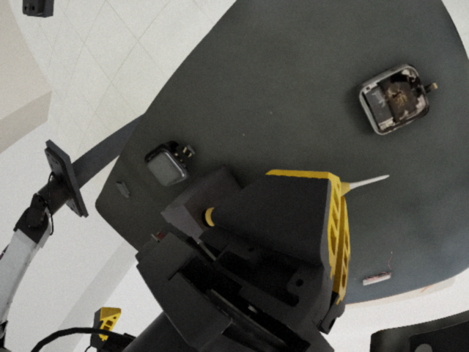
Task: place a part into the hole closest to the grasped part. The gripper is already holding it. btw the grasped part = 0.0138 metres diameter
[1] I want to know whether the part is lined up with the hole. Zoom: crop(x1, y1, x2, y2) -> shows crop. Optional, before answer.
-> crop(150, 170, 250, 270)
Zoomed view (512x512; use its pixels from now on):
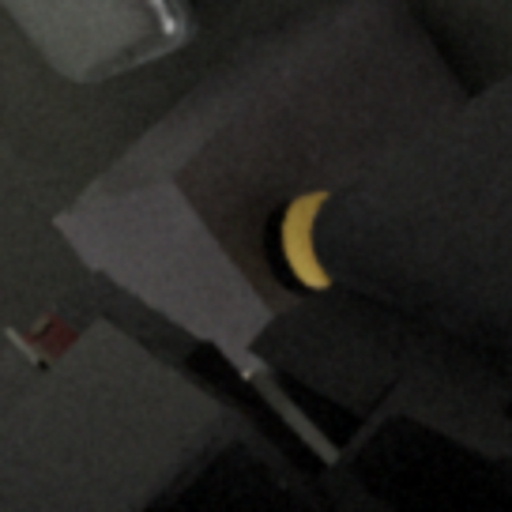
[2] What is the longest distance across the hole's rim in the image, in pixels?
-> 99 px
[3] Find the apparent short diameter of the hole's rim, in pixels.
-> 72 px
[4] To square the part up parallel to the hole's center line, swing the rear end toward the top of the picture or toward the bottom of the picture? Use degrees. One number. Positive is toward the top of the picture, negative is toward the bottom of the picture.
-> 3.1
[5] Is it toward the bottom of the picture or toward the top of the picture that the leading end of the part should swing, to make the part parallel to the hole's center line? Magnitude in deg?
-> Down, 3.1°
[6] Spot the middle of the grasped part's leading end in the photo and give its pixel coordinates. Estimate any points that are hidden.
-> (308, 242)
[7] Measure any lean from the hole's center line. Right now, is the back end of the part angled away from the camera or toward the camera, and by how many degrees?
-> Away from the camera, 8.6 degrees
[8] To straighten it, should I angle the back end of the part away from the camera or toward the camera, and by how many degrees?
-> Toward the camera, 8.6 degrees
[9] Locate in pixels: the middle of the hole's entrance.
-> (301, 247)
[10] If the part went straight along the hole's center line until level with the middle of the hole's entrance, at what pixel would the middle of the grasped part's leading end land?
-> (288, 247)
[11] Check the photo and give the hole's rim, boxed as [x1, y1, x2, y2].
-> [263, 199, 337, 296]
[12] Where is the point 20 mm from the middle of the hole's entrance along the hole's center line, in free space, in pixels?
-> (394, 223)
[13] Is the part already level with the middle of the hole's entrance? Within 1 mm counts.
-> No
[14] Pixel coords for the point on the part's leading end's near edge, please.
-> (279, 250)
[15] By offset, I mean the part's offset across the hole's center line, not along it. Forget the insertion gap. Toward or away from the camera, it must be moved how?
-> Away from the camera
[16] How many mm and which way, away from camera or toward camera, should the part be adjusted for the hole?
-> 2.7 mm away from the camera.
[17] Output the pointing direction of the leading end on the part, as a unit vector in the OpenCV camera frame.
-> [-0.83, 0.25, 0.49]
